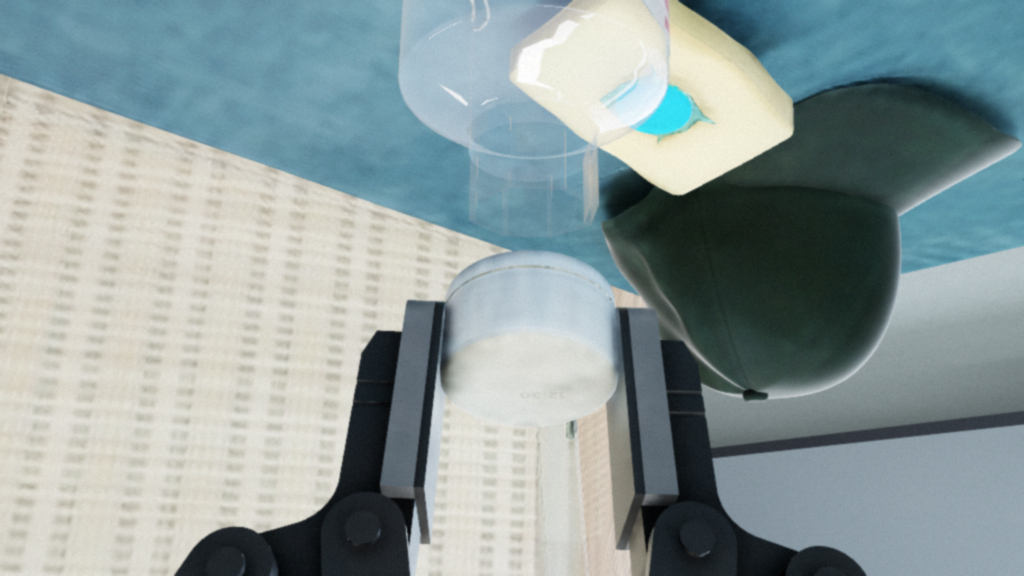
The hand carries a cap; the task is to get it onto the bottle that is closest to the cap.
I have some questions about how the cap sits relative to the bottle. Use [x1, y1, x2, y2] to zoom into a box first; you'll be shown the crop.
[370, 160, 680, 470]
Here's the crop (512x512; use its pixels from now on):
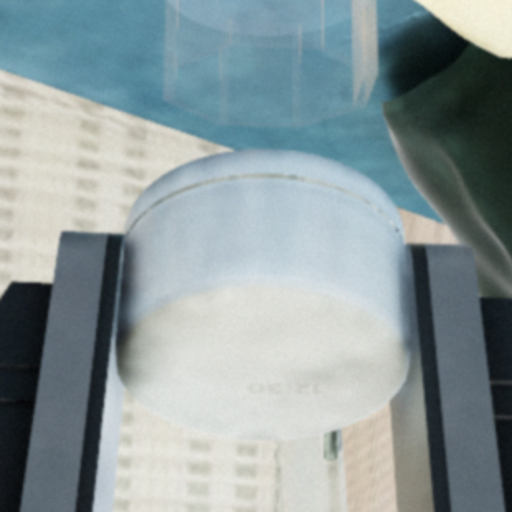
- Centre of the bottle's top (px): x=267, y=87
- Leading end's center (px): x=263, y=238
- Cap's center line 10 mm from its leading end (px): x=263, y=311
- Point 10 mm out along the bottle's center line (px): x=267, y=167
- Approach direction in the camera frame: [0.01, -0.95, 0.32]
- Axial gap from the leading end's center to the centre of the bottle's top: 18.8 mm
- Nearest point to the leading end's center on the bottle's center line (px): x=266, y=240
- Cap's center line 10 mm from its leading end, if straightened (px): x=263, y=324
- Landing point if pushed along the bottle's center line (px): x=264, y=85
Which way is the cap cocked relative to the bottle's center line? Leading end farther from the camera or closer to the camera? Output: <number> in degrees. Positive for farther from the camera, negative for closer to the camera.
19
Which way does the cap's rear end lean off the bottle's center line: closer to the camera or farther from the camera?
Closer
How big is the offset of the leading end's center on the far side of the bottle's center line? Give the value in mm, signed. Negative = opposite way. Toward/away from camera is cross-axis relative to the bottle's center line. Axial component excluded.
-0.7
